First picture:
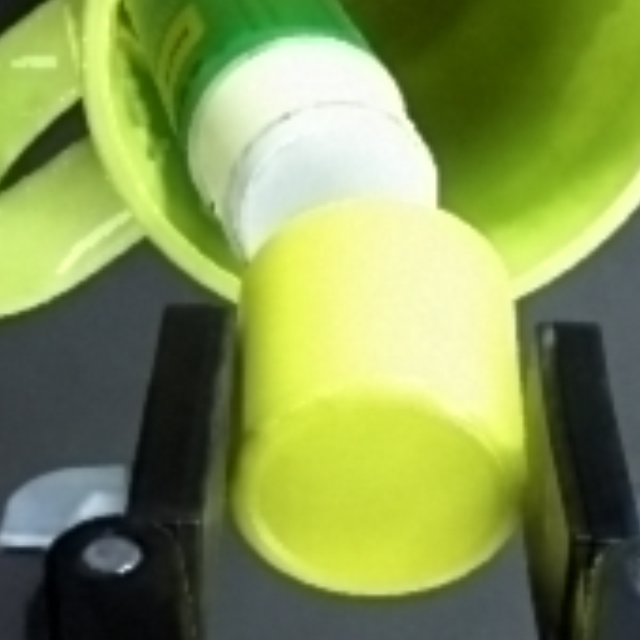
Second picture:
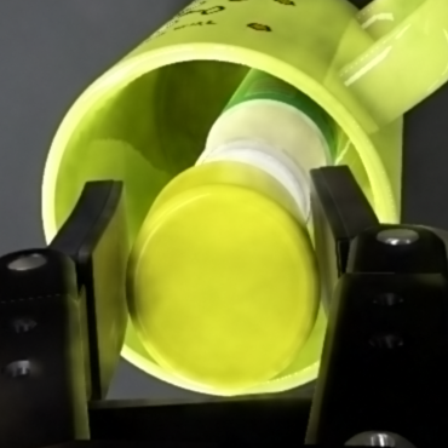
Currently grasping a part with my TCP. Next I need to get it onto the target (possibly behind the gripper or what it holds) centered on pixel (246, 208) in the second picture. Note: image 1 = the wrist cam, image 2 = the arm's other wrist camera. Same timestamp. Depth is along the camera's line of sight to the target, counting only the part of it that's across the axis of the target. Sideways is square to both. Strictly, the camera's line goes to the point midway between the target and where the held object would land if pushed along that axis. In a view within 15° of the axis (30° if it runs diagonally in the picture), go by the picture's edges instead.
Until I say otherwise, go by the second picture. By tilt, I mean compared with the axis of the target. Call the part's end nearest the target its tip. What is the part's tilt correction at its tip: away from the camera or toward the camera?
The tip needs 18° toward the camera.
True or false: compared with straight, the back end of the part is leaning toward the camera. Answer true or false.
true
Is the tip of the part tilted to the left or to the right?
The tip is tilted to the left.
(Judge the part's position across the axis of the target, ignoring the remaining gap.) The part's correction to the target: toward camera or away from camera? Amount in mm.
Away from camera, 1.7 mm.
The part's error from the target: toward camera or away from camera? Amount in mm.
Toward camera, 1.7 mm.
